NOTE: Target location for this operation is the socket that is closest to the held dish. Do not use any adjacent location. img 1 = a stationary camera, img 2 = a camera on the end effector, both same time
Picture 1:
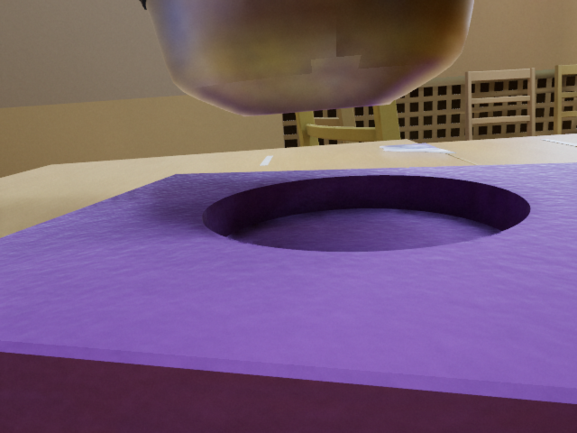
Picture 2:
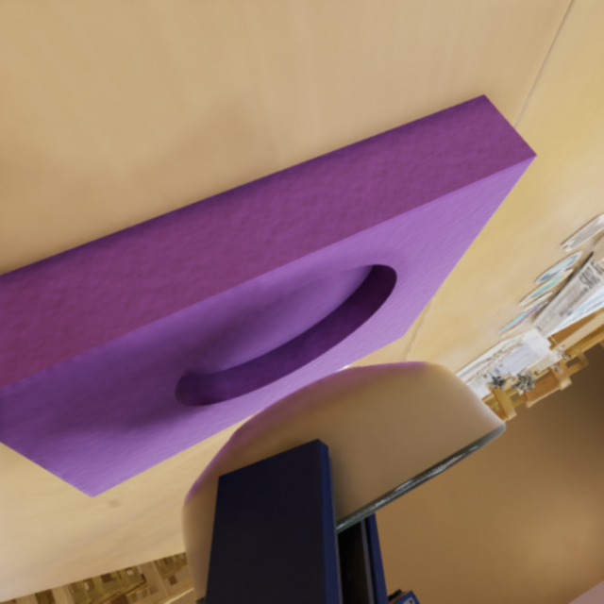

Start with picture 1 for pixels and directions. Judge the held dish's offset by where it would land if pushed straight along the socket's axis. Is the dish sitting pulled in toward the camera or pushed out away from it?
Pushed out away from the camera, 20.3 mm.
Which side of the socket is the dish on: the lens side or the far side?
the far side
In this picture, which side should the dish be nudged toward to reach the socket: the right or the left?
It should be nudged toward the right.
